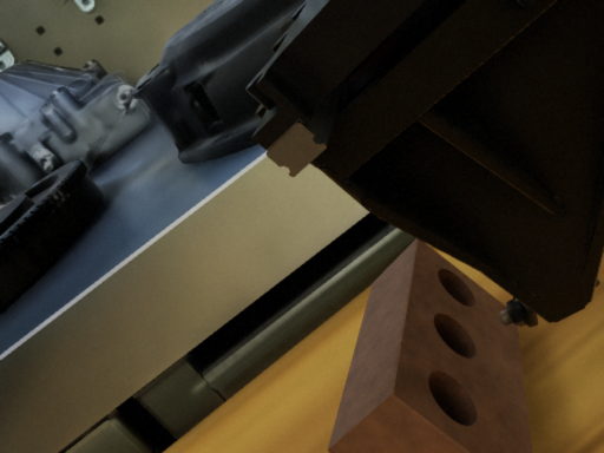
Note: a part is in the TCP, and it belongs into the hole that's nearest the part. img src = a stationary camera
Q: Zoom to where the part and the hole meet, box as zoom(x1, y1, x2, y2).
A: zoom(334, 183, 604, 453)
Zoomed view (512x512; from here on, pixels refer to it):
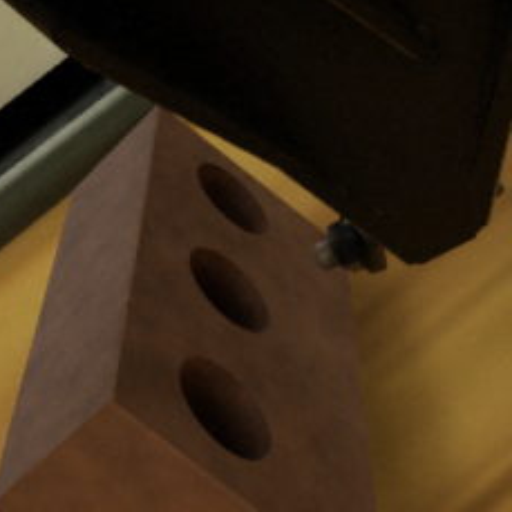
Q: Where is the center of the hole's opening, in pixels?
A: (229, 288)
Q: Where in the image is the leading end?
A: (319, 258)
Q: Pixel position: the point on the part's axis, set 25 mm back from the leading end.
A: (483, 186)
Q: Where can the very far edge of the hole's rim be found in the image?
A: (246, 275)
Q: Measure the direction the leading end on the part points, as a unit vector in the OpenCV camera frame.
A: [-0.72, 0.46, 0.51]
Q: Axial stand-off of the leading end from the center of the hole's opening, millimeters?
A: 14 mm
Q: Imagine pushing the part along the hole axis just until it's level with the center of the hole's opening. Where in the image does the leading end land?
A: (252, 315)
